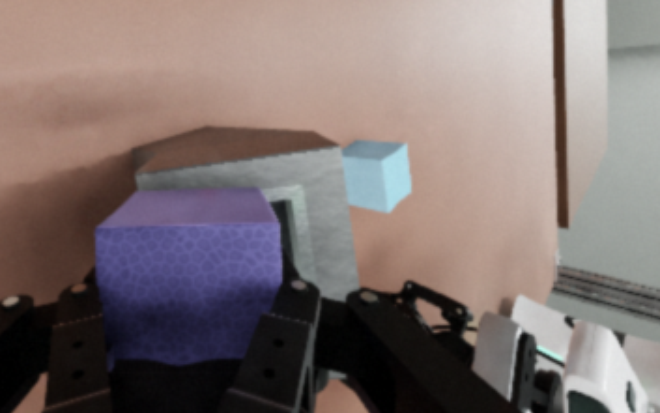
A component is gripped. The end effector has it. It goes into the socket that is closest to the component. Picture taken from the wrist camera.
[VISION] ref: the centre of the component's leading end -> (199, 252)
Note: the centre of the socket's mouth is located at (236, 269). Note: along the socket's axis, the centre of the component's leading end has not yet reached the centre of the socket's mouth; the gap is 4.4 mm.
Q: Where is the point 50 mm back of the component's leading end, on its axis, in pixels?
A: (192, 304)
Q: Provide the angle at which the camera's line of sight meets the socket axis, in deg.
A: 27°
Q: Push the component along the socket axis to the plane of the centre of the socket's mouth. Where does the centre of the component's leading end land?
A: (200, 248)
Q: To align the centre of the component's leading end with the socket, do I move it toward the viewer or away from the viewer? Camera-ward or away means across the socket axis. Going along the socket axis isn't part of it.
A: away
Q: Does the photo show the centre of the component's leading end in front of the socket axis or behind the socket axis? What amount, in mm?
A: in front, 8 mm
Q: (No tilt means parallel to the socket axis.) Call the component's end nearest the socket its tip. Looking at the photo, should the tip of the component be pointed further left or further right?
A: It should be pointed further right.
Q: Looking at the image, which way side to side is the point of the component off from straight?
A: Left
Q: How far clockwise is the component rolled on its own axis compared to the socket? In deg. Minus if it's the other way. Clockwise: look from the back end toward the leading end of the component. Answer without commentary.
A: 6
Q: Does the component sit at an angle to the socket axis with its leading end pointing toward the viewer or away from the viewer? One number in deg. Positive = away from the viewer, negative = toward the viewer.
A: 5
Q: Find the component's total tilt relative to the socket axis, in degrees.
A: 6°
